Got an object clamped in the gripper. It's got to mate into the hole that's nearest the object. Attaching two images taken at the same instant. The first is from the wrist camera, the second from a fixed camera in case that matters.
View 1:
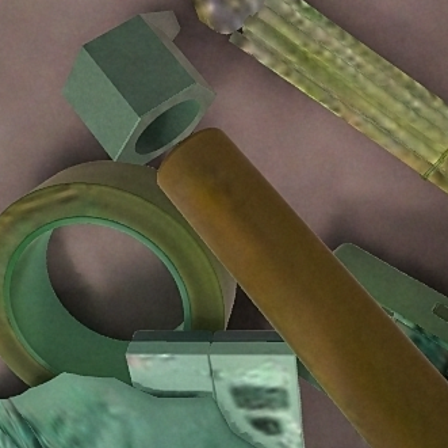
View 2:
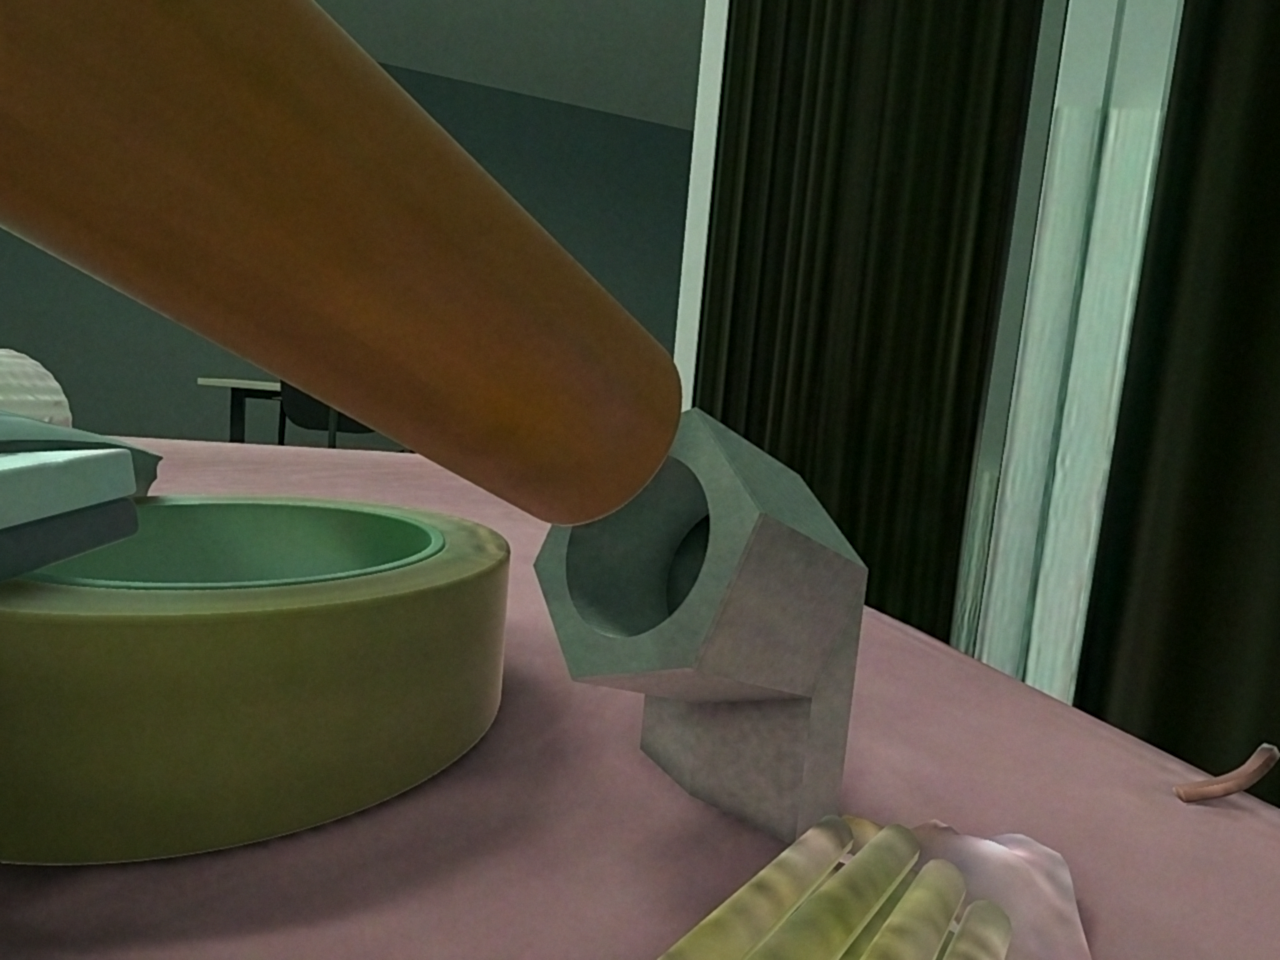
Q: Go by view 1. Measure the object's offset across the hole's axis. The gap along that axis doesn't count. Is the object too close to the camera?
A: Yes.

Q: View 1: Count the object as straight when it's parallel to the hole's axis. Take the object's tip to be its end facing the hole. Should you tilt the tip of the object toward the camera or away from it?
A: toward

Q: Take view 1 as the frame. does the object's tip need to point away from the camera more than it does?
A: no

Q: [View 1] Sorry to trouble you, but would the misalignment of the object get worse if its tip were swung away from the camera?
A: Yes
